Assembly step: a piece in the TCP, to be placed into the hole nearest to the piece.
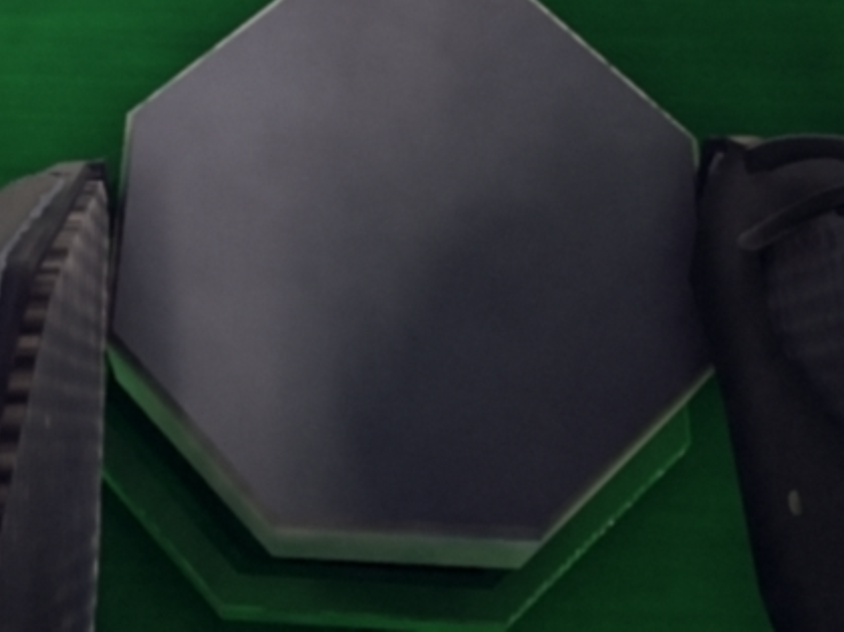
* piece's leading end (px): (398, 287)
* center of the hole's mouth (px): (371, 301)
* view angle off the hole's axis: 24°
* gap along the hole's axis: 8.8 mm
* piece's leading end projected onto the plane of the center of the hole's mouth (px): (389, 329)
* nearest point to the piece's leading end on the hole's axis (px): (379, 258)
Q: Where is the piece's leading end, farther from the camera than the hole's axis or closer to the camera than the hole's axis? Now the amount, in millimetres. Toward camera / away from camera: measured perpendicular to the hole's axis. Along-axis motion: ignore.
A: 2.3 mm closer
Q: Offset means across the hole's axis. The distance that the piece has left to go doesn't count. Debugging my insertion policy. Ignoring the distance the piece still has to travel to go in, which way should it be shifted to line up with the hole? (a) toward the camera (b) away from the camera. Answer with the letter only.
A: b
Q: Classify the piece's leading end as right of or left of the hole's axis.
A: right
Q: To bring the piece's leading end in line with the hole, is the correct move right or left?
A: left
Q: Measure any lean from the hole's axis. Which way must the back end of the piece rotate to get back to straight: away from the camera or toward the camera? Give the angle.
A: Away from the camera, 4°
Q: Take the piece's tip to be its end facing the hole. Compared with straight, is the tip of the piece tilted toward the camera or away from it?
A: The tip is tilted 4° away from the camera.
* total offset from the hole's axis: 3.1 mm
